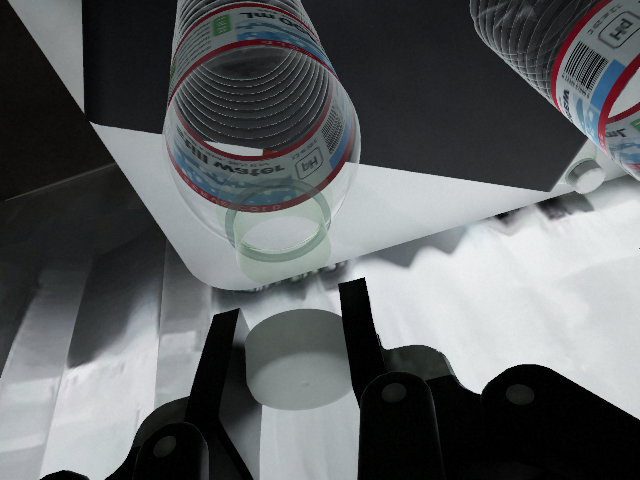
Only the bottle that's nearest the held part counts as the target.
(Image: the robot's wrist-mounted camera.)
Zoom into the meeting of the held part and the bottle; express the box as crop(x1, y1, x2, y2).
crop(70, 140, 410, 480)
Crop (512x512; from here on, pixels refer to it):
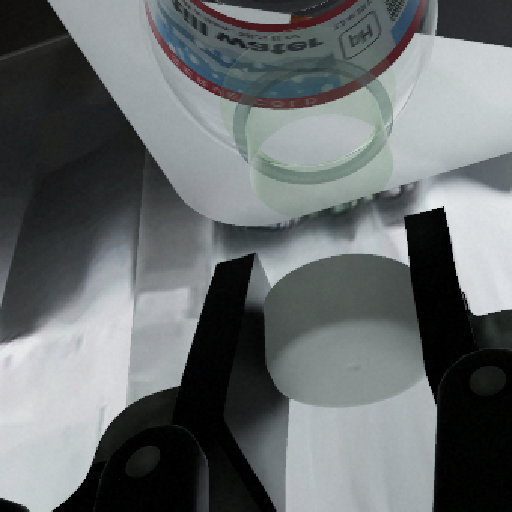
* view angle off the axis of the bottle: 41 degrees
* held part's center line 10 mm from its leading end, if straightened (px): (356, 360)
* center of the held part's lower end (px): (346, 307)
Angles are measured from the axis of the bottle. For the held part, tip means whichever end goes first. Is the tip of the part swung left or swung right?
It's swung right.
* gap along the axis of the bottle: 26.8 mm
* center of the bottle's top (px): (315, 128)
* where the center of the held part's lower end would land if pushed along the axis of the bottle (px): (325, 192)
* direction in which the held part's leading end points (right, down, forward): [-0.13, -0.68, 0.73]
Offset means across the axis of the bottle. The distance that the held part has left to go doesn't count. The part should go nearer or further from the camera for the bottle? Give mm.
Nearer, 16.6 mm.
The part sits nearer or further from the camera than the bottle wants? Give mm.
Further, 16.6 mm.
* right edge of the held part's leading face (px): (428, 294)
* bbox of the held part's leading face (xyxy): [262, 253, 428, 353]
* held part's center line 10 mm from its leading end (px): (352, 360)
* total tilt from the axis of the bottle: 3 degrees
